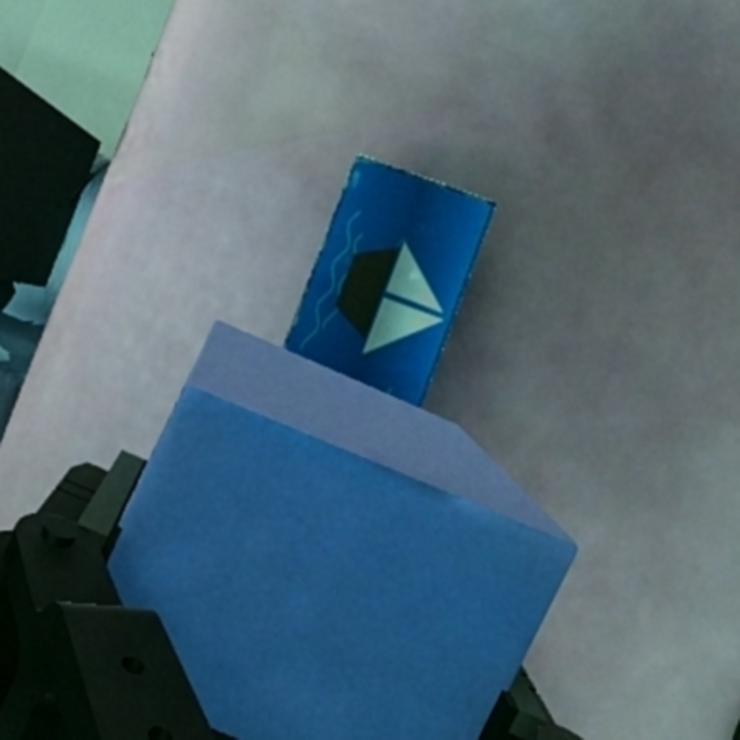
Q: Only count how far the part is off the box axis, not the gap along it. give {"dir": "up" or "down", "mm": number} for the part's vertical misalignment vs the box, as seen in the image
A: {"dir": "up", "mm": 10.4}

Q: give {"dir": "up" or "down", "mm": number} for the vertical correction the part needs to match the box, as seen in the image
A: {"dir": "down", "mm": 10.4}

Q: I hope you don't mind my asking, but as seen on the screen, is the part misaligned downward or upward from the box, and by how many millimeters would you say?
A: Upward, 10.4 mm

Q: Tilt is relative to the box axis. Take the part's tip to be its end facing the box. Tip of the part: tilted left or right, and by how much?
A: Left by 9°

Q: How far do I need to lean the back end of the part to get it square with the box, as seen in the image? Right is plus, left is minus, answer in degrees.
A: -9°

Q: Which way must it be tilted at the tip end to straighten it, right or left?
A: right

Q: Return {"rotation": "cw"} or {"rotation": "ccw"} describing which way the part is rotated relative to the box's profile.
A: {"rotation": "cw"}

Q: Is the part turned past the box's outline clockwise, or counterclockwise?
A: clockwise

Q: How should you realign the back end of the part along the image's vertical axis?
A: Tilt it up

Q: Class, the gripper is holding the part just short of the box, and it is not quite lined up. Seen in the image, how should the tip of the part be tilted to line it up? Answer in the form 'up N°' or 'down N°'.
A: down 10°

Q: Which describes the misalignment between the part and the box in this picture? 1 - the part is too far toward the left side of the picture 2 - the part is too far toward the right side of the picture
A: 1

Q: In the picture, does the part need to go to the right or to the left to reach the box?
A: It needs to go to the right.

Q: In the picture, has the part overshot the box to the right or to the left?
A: It has overshot to the left.
